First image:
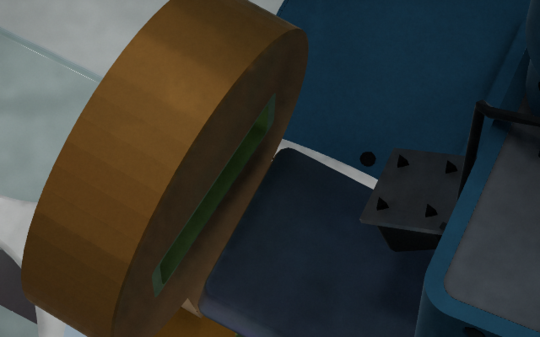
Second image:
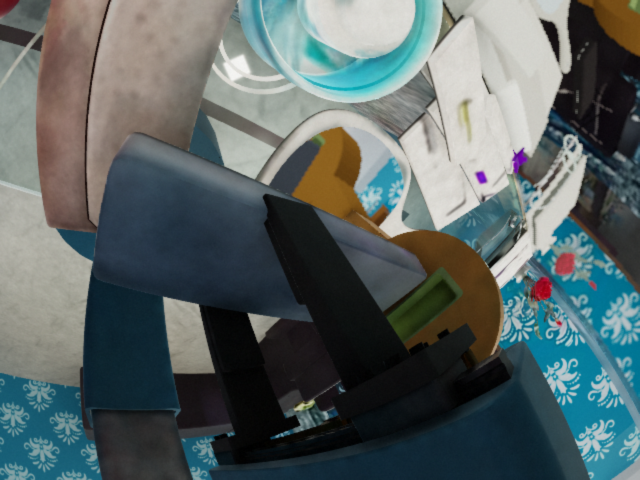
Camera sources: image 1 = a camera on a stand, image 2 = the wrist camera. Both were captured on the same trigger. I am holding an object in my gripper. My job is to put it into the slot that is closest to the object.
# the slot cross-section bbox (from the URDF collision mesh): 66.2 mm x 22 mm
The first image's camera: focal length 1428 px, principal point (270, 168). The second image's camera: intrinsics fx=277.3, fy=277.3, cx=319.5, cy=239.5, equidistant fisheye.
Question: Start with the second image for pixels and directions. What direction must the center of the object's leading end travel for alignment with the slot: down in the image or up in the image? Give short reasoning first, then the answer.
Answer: Leading end at (388, 292), slot at (411, 315)
Gap along the axis ≈ 7.6 mm
Pushed straight in, it lands at (393, 293)
Its miss has a component of 18.7 px up in the image
Scale that way ≈ 1.42 px/mm
Offset = 18.7 / 1.42 = 13.2 mm
Answer: Down

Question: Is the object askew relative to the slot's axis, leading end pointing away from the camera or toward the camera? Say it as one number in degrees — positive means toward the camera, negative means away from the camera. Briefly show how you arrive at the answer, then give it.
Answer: Leading end at (388, 292)
50 mm back along its center line: (338, 280)
If it were straight, that would be at (347, 282)
The difference has a component of 9.2 px away from the camera
At about 1.42 px/mm, that's 9.2 / 1.42 = 6.5 mm
Its rear end leans asin(6.5 / 50) = 7° that way, so its leading end points toward the camera
Answer: 7

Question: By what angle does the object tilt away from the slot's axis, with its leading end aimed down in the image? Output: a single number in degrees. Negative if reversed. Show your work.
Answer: Leading end at (388, 292)
50 mm back along its center line: (338, 280)
If it were straight, that would be at (347, 282)
The difference has a component of 1.0 px up in the image
At about 1.79 px/mm, that's 1.0 / 1.79 = 0.6 mm
Its rear end leans asin(0.6 / 50) = 1° that way, so its leading end points down in the image
Answer: 1

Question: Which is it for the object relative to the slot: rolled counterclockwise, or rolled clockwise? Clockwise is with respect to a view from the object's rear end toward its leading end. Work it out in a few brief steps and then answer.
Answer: Across its leading end, its midline runs from (359, 315) to (421, 266)
Matched to the slot, that would run from (360, 319) to (419, 262)
So it's rolled about 6° clockwise
Answer: Clockwise

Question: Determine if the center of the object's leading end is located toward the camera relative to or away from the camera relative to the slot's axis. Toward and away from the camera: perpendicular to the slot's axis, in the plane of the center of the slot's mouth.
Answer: Away

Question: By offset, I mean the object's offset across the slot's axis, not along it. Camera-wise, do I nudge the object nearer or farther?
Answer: nearer
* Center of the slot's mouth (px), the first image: (215, 194)
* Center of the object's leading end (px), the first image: (237, 225)
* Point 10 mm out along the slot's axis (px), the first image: (241, 209)
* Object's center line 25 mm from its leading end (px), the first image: (302, 258)
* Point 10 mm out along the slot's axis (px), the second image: (405, 315)
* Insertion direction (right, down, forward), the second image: [0.66, 0.26, 0.71]
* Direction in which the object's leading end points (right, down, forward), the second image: [0.74, 0.27, 0.61]
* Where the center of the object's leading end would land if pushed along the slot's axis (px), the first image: (219, 214)
